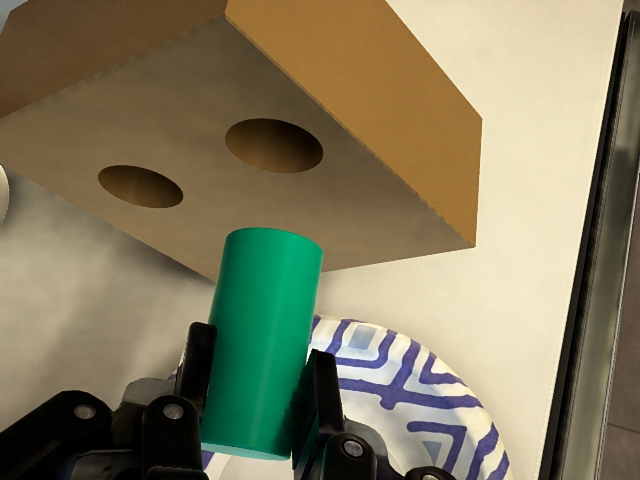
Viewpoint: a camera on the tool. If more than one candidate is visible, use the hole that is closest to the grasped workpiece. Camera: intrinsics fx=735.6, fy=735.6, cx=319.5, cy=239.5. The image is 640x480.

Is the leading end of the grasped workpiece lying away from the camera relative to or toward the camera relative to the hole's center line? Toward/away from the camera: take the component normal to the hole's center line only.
Away

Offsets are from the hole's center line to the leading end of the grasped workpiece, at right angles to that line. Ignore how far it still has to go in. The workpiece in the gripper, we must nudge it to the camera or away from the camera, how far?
To the camera, 3.2 mm.

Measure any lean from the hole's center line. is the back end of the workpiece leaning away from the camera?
yes

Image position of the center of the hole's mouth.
(274, 147)

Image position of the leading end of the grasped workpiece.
(274, 246)

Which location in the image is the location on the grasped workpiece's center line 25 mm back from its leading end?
(260, 325)

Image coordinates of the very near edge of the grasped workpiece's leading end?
(278, 228)

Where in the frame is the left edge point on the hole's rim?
(225, 137)

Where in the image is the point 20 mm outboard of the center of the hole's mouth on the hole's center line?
(263, 202)

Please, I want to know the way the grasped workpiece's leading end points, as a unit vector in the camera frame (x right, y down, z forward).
[0.14, -0.92, 0.36]

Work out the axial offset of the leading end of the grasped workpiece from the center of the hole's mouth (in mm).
32.4

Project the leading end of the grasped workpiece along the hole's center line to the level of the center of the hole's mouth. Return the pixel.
(291, 156)
